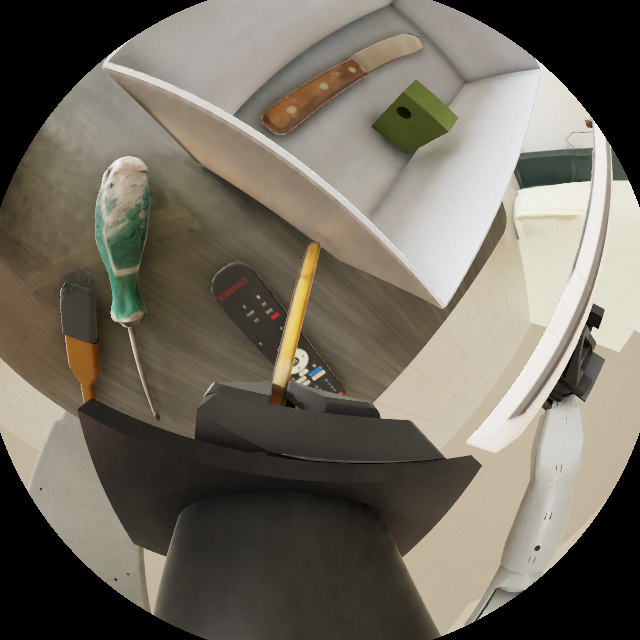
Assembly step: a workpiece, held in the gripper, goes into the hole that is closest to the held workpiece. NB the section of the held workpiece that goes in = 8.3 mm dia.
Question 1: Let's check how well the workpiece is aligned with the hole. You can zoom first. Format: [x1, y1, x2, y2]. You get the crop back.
[240, 10, 520, 290]
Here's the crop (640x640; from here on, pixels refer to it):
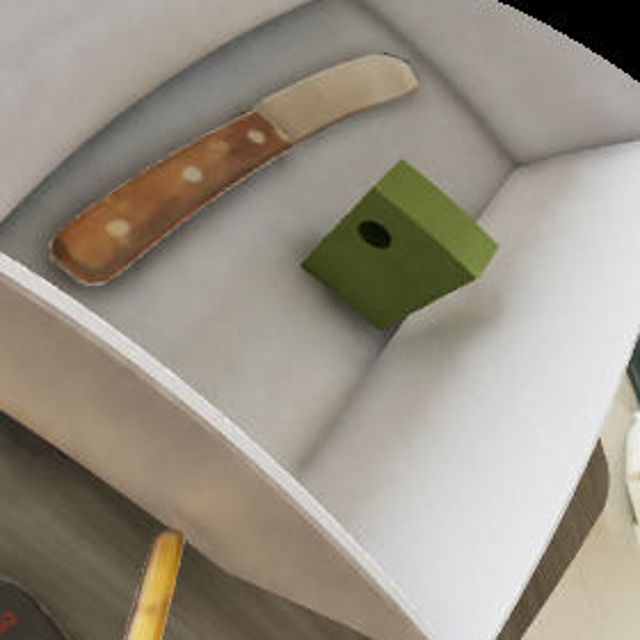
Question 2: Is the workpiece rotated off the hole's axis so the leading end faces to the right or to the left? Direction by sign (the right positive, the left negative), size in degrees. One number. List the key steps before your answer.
Leading end at [171, 530]
20 mm back along its center line: [150, 608]
If it were straight, that would be at [127, 597]
The difference has a component of 24.9 px to the right
At about 4.06 px/mm, that's 24.9 / 4.06 = 6.1 mm
Its back end leans asin(6.1 / 20) = 18° that way, so its leading end points to the left
Answer: -18
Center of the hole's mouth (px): [374, 235]
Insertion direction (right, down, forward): [0.55, -0.82, -0.18]
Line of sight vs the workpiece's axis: 78°
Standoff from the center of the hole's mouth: 112.7 mm
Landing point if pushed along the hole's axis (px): [385, 242]
